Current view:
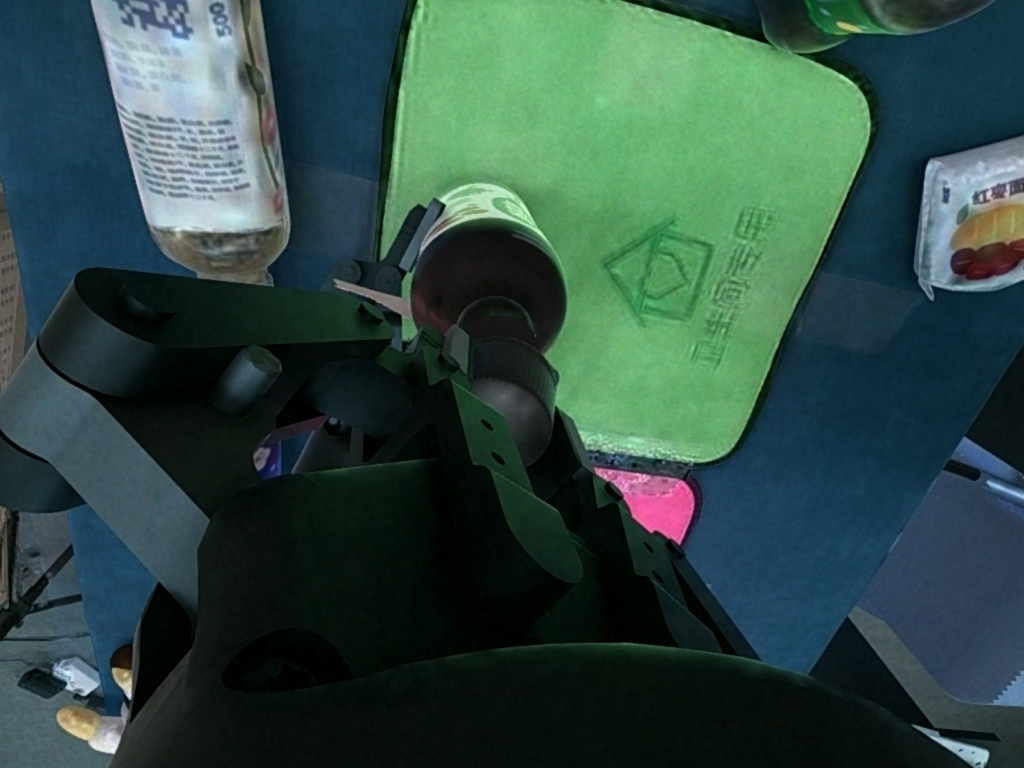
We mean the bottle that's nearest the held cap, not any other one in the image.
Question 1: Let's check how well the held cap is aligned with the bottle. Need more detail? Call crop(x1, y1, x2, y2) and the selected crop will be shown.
crop(400, 270, 590, 460)
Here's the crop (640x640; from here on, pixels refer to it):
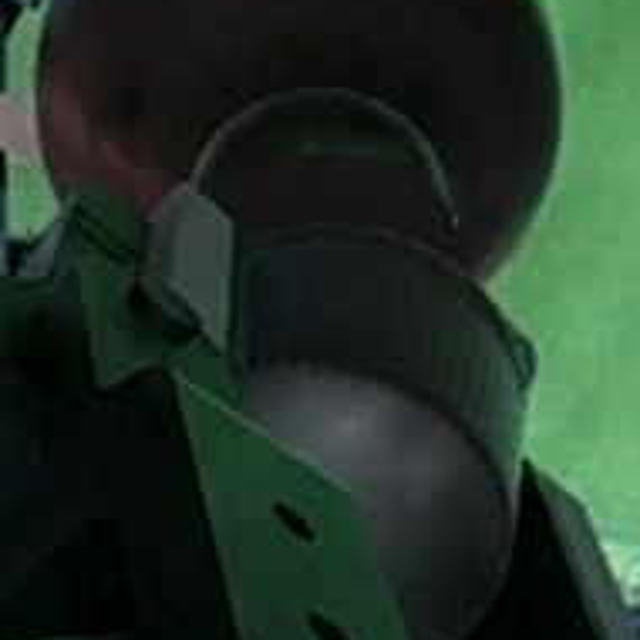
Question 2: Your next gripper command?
Swing the held cap's back end 12° right and 4° to the near side, pivoting on its leading end. Move the held cap 0.6 mm to the near side. Then slide it straight on.
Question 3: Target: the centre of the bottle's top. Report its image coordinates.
(329, 288)
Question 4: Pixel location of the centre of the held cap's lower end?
(342, 384)
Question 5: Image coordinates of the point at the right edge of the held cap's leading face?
(528, 371)
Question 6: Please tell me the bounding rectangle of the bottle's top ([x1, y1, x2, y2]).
[186, 151, 470, 414]
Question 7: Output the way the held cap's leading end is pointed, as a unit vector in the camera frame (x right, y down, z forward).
[0.10, -0.53, 0.84]
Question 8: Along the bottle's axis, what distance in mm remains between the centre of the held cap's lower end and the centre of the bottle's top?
19.8 mm
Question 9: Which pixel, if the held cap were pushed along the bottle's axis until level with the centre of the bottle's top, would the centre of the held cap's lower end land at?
(326, 294)
